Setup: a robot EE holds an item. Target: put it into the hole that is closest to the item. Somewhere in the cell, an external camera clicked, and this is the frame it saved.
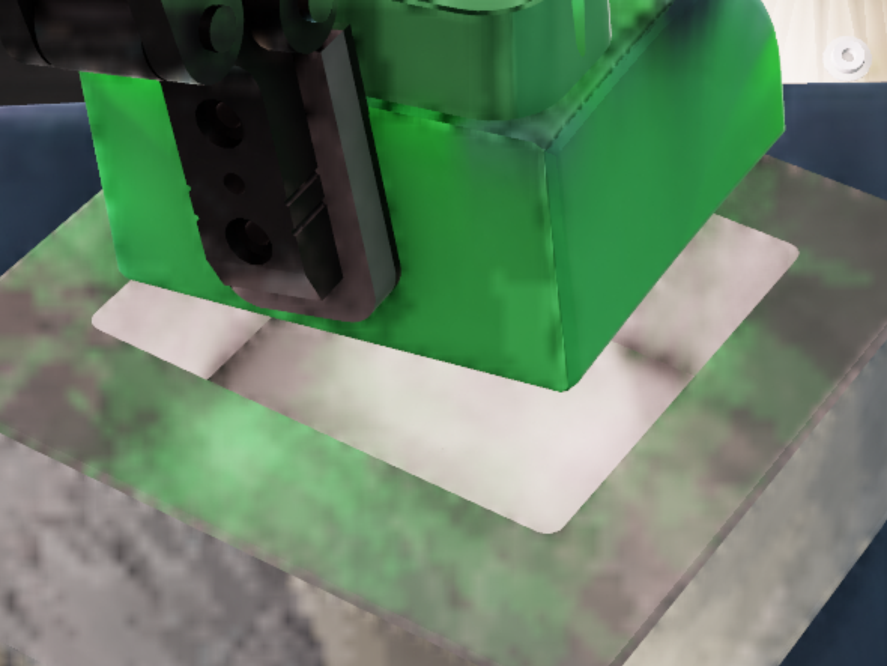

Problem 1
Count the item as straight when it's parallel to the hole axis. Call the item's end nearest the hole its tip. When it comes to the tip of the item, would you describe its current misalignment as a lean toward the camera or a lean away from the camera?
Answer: Toward
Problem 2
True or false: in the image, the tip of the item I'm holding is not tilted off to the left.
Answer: True
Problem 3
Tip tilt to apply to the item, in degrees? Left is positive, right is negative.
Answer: +6.9°
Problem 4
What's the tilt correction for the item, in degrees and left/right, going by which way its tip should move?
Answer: 6.9° left
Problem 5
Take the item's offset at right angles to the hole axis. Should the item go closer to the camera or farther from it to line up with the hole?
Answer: Closer
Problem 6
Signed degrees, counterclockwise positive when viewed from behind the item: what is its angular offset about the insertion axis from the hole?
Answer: +3.1
